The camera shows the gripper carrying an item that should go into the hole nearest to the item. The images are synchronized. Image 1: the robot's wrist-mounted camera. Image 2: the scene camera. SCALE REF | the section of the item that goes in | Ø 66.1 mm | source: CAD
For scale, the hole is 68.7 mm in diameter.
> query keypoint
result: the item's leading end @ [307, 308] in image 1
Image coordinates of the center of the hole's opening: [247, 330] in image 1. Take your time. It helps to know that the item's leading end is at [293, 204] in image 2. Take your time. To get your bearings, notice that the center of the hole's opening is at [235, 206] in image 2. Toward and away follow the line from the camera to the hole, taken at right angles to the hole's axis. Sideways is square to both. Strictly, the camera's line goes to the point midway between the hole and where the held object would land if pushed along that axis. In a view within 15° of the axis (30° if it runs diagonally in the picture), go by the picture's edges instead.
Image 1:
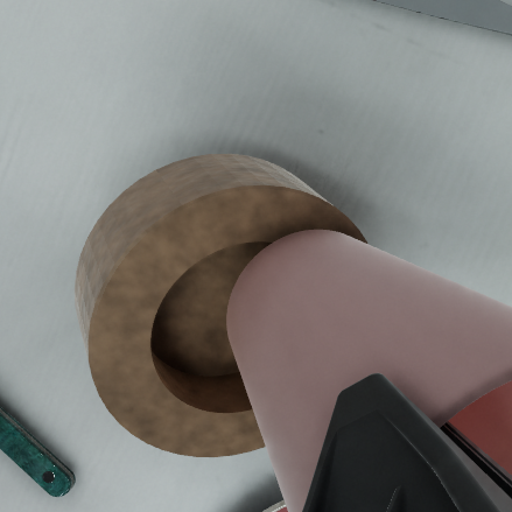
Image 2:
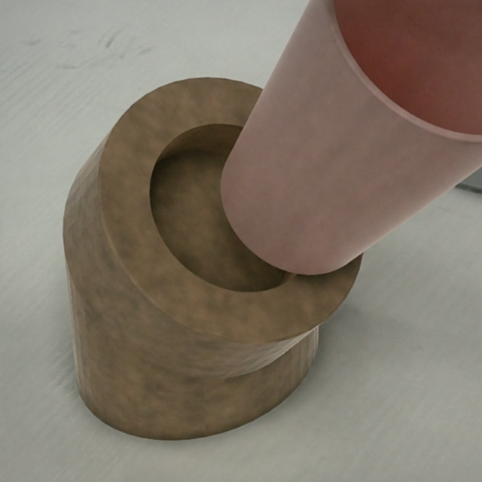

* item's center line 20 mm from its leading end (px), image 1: [328, 331]
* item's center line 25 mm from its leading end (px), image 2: [320, 172]
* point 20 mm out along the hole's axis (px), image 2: [256, 185]
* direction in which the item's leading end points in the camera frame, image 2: [-0.37, 0.44, 0.81]
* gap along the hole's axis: 4.2 mm
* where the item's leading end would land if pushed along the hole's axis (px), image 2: [288, 208]
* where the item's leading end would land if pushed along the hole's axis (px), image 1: [302, 303]

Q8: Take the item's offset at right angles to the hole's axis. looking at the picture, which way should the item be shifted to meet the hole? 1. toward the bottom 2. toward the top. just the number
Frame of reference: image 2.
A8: 2

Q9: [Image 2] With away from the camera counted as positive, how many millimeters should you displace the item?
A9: -16.9 mm

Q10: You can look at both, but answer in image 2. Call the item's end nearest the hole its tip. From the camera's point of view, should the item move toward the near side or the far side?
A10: Toward the near side.
